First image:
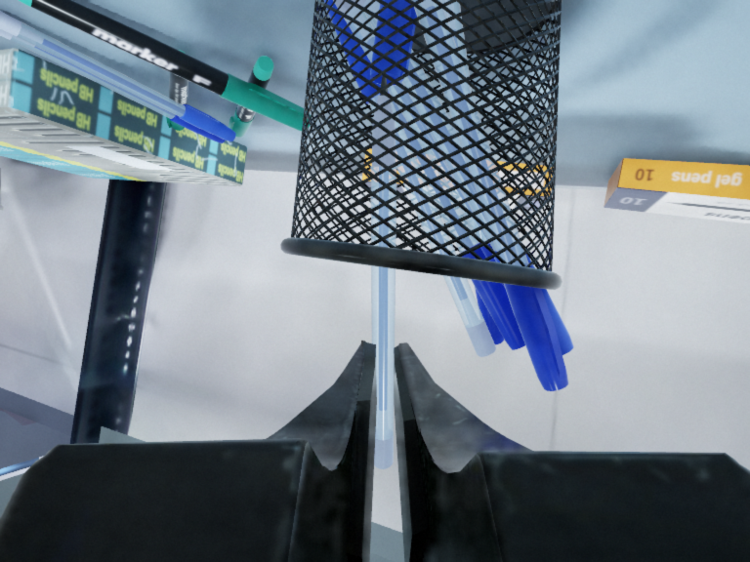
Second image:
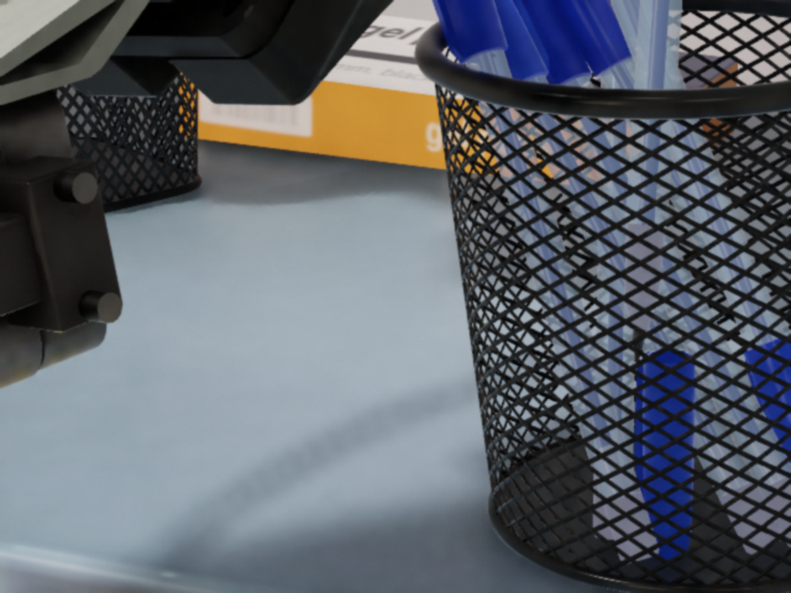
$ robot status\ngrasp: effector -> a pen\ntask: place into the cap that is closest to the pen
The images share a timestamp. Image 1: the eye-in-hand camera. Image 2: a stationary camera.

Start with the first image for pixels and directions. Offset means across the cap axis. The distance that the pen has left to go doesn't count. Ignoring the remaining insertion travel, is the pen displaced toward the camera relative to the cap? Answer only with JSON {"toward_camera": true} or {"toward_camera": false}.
{"toward_camera": true}
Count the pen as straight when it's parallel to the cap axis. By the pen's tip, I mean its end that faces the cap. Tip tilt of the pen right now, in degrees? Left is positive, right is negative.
+8°
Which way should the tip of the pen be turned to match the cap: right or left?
Right
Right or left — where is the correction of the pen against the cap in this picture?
Right
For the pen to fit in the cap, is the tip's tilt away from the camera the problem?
No
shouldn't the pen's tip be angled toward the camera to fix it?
no
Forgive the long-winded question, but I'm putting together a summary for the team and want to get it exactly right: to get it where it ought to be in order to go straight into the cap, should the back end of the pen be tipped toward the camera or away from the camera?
Toward
